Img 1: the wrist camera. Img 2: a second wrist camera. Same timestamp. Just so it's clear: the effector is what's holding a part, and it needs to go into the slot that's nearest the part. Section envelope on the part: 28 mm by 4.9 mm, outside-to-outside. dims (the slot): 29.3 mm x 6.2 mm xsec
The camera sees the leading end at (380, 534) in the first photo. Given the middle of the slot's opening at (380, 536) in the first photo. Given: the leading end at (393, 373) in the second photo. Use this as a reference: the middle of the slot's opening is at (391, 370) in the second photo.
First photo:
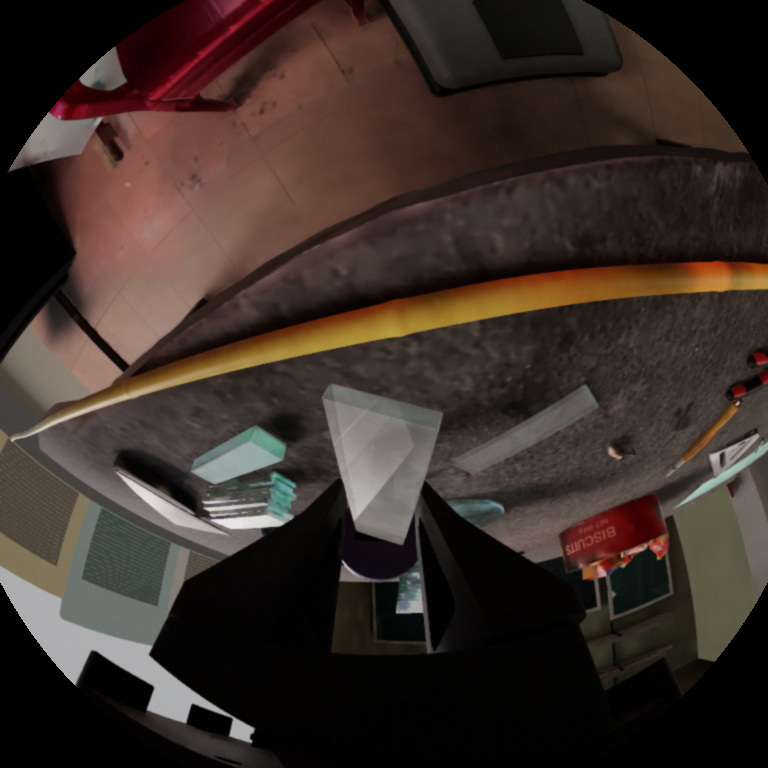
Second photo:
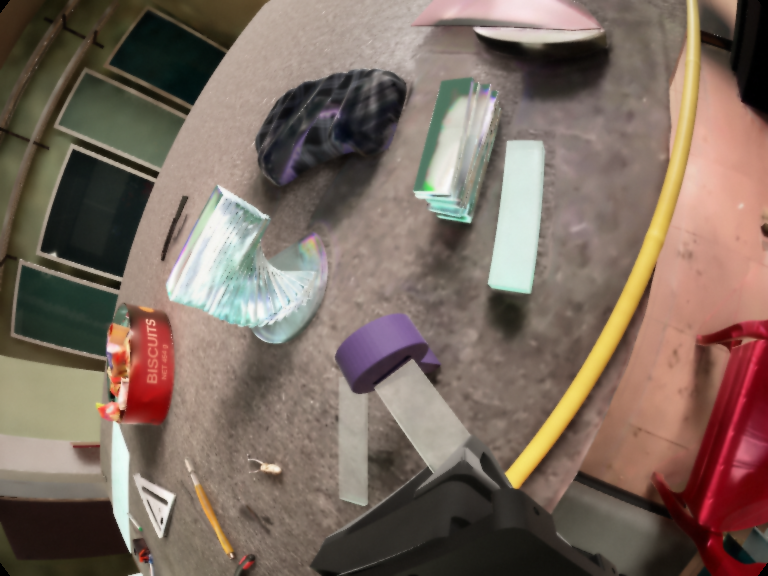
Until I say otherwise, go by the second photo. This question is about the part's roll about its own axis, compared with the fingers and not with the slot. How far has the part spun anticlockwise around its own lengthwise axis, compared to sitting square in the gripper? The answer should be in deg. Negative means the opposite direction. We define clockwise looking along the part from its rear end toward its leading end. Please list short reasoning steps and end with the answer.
Across its leading end, its midline runs from (374, 387) to (413, 359)
Square in the fingers, that would run from (378, 388) to (410, 358)
So it's rolled about 18° clockwise
Answer: -18
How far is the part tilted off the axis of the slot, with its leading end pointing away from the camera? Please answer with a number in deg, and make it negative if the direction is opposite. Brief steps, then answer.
If it were straight, the part would be seen about 74° from end-on
It's seen about 73° from end-on
Its rear end leans 74 - 73 = 1° nearer to the camera, so its leading end points further from the camera
Answer: 1
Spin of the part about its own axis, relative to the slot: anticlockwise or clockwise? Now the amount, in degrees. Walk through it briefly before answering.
Across its leading end, its midline runs from (374, 387) to (413, 359)
Matched to the slot, that would run from (377, 388) to (410, 358)
So it's rolled about 17° clockwise
Answer: 17 degrees clockwise
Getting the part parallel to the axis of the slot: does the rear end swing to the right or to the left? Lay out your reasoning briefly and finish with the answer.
Leading end at (393, 373)
50 mm back along its center line: (444, 444)
If it were straight, that would be at (440, 447)
The difference has a component of 5.1 px to the right
At about 1.86 px/mm, that's 5.1 / 1.86 = 2.7 mm
Its rear end leans asin(2.7 / 50) = 3° that way, so its leading end points to the left
Answer: left
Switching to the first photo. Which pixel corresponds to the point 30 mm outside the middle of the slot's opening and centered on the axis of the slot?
(384, 522)
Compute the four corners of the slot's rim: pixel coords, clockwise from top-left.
(355, 529), (405, 531), (405, 541), (354, 539)
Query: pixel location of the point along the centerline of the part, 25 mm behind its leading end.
(380, 522)
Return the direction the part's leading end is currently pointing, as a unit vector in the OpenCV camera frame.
[-0.01, 0.68, 0.73]
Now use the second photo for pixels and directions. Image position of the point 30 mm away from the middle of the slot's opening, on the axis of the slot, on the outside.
(418, 413)
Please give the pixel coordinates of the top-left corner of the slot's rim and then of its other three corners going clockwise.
(371, 384), (407, 355), (412, 355), (377, 384)
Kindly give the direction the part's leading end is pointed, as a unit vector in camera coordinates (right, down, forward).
[-0.53, -0.68, 0.50]
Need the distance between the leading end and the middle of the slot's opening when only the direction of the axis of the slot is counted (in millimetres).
2.5
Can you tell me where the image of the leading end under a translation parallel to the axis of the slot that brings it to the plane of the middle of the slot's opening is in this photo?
(391, 370)
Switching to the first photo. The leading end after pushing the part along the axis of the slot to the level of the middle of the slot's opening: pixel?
(380, 535)
